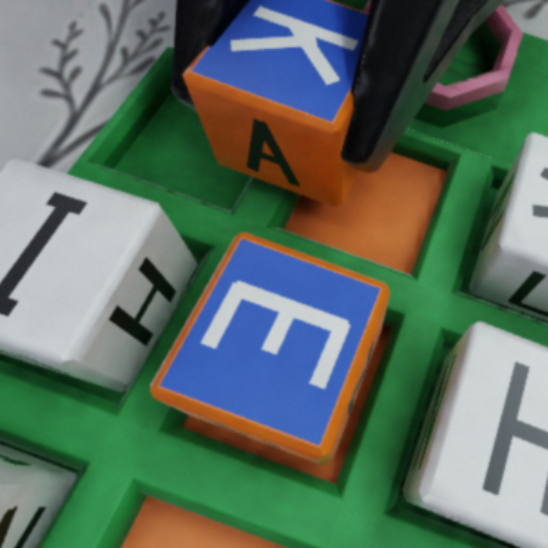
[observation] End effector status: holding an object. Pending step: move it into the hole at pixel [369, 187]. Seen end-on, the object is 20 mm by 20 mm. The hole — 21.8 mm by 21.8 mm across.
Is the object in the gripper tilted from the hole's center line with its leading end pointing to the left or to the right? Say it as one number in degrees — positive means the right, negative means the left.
1
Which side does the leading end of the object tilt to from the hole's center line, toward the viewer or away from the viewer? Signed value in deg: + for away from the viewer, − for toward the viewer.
0
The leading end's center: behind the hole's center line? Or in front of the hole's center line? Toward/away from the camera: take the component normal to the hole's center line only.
behind
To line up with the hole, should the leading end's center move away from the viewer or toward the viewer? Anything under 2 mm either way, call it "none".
toward
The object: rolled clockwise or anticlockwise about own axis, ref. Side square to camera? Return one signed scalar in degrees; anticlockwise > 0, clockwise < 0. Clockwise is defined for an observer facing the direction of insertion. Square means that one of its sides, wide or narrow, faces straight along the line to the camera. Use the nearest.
-31
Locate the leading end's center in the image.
(306, 136)
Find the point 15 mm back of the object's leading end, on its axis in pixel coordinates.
(298, 71)
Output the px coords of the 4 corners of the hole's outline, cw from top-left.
(330, 110), (458, 154), (415, 277), (269, 225)
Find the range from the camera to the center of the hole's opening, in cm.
8.8 cm
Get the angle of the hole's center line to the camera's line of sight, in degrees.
29
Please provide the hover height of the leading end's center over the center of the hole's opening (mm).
5.3
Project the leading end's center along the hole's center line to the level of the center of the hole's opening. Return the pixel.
(308, 154)
